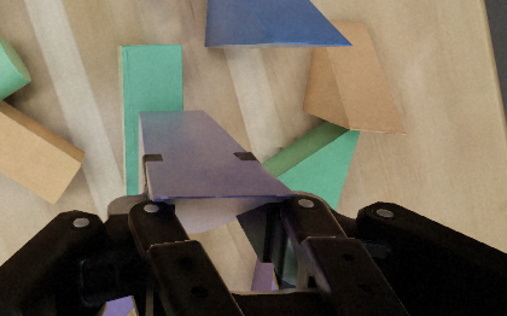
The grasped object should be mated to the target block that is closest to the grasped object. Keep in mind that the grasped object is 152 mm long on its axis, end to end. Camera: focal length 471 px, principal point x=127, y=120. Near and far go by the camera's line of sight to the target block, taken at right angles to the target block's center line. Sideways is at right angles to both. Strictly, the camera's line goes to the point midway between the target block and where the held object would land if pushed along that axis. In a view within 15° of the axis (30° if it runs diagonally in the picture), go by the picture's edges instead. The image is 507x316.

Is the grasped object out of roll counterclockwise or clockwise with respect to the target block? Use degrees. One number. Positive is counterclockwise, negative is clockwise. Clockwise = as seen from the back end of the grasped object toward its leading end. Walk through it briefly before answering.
Across its leading end, its midline runs from x=138, y=173 to x=201, y=172
Matched to the target block, that would run from x=138, y=174 to x=201, y=171
So it's rolled about 1° clockwise
So: -1
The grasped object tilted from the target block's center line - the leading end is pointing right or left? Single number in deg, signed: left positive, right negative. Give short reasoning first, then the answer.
Leading end at x=170, y=172
50 mm back along its center line: x=183, y=202
If it were straight, that would be at x=184, y=201
The difference has a component of 1.6 px left
At about 2.06 px/mm, that's 1.6 / 2.06 = 0.8 mm
Its back end leans asin(0.8 / 50) = 1° that way, so its leading end points right
So: -1
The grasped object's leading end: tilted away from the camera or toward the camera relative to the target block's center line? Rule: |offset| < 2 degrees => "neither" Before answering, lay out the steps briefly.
Leading end at x=170, y=172
50 mm back along its center line: x=183, y=202
If it were straight, that would be at x=184, y=201
The difference has a component of 0.4 px away from the camera
At about 1.96 px/mm, that's 0.4 / 1.96 = 0.2 mm
Its back end leans asin(0.2 / 50) = 0° that way
So: neither
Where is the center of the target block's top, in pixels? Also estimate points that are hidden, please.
x=154, y=166
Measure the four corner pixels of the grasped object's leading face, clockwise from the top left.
x=138, y=110, x=203, y=109, x=200, y=232, x=138, y=233
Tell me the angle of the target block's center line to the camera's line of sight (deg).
16 degrees
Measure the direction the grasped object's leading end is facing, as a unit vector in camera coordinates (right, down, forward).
[-0.04, -0.17, 0.98]
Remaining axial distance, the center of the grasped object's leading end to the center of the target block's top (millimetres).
Hard to tell at this size: about 2 to 33 mm. A closer look would help.
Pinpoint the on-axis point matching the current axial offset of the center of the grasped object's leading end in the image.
x=157, y=174
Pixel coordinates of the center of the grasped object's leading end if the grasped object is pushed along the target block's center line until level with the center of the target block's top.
x=166, y=165
